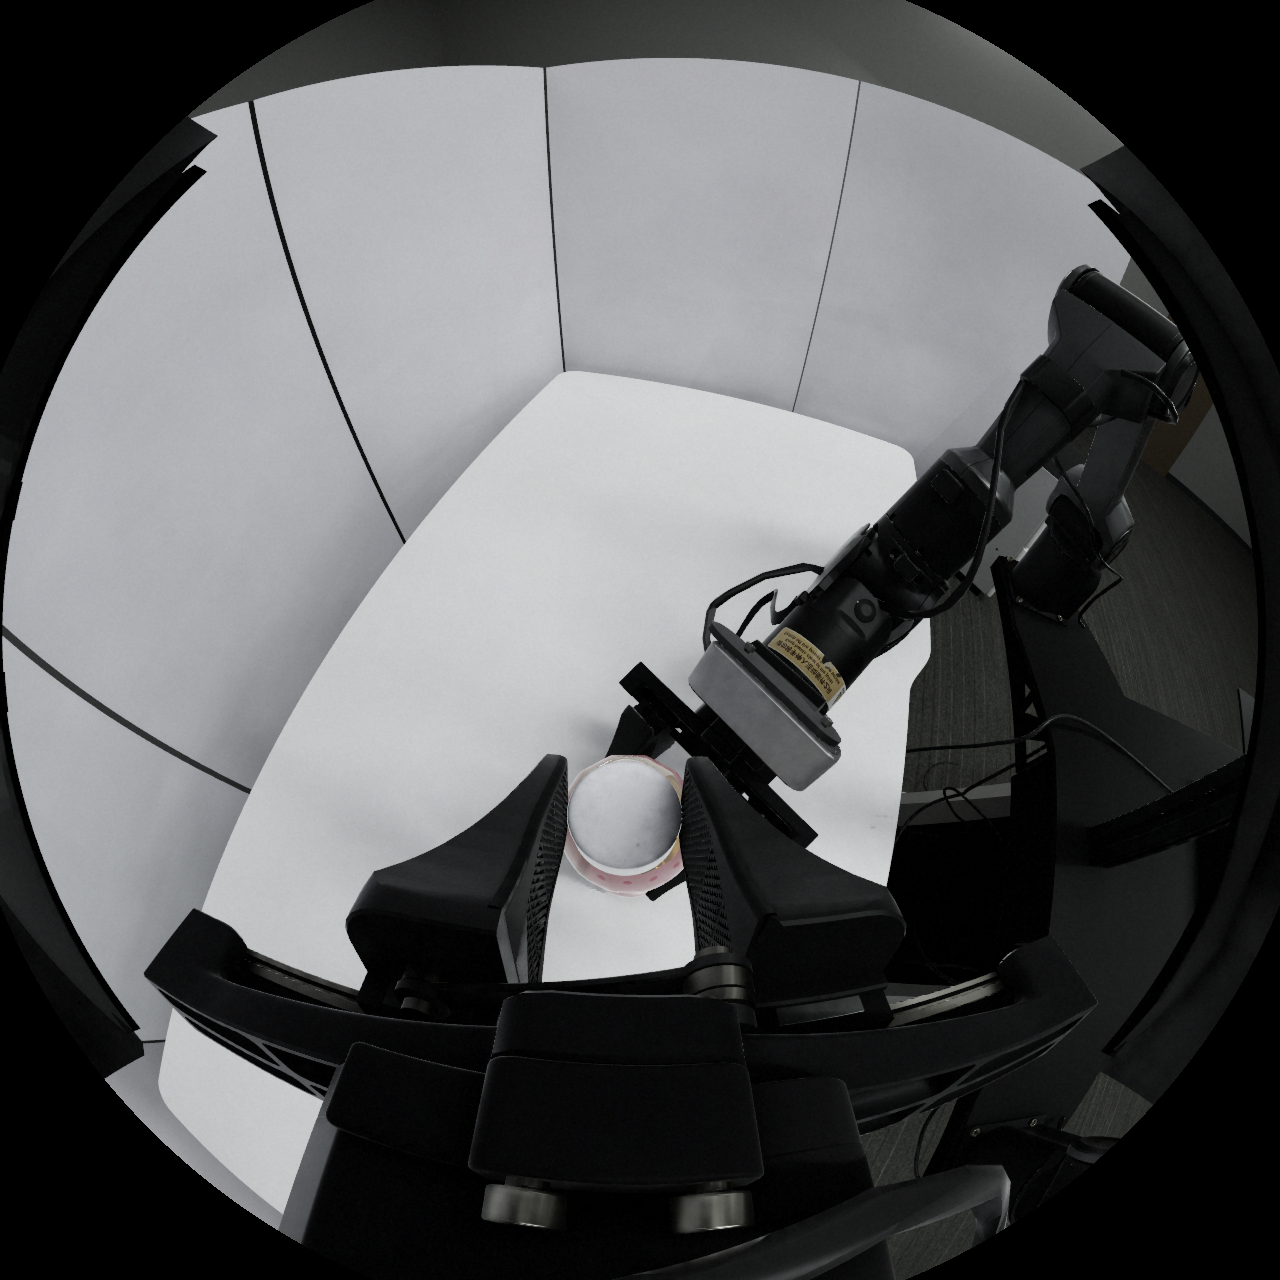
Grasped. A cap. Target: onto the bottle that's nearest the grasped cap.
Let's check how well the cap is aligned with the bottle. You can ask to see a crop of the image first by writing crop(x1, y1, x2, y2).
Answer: crop(480, 700, 790, 1010)
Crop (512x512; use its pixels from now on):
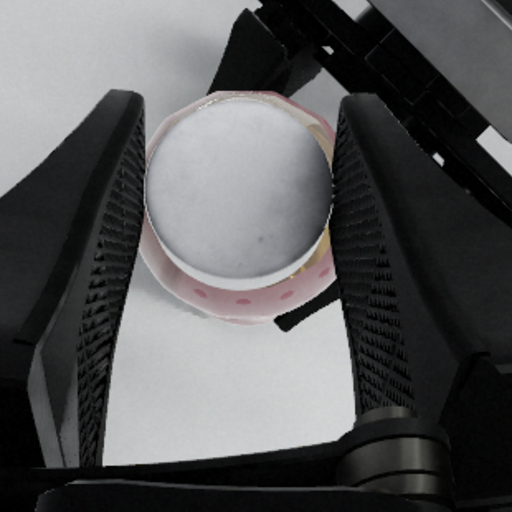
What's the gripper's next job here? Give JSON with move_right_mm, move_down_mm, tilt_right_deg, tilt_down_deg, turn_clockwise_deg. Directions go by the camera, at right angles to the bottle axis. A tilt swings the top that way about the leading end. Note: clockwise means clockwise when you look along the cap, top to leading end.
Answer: {"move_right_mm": -0.2, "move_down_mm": -14.8, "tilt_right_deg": -1, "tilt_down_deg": 5, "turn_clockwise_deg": 0}
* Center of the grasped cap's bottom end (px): (239, 205)
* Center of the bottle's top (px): (240, 150)
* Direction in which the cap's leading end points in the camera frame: [-0.02, 0.60, 0.80]
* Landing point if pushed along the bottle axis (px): (241, 222)
